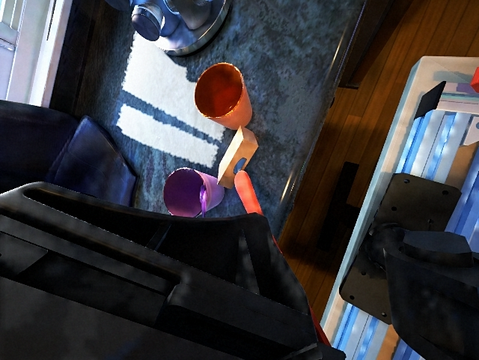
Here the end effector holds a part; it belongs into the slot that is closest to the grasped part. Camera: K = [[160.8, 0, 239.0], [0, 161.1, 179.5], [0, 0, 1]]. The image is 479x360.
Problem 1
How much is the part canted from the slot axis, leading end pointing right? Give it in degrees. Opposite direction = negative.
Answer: -11
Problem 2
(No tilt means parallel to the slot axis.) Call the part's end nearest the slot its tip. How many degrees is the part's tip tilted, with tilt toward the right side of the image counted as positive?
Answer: -11°
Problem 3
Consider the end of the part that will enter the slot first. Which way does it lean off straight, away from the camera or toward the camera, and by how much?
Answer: Toward the camera, 2°
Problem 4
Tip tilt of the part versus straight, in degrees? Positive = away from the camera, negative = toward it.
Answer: -2°
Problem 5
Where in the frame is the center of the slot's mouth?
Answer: (239,166)
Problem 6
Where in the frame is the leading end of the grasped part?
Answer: (238,174)
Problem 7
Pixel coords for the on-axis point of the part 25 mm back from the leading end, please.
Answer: (243,187)
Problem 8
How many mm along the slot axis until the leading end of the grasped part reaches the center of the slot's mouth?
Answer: Can't tell exactly from this far: about 10 to 32 mm. A closer look would settle it.
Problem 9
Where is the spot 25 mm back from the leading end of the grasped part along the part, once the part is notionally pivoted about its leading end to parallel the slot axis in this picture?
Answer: (239,187)
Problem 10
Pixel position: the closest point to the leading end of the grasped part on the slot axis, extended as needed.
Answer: (239,174)
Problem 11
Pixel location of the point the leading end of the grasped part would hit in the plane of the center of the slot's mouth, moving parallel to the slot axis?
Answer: (237,166)
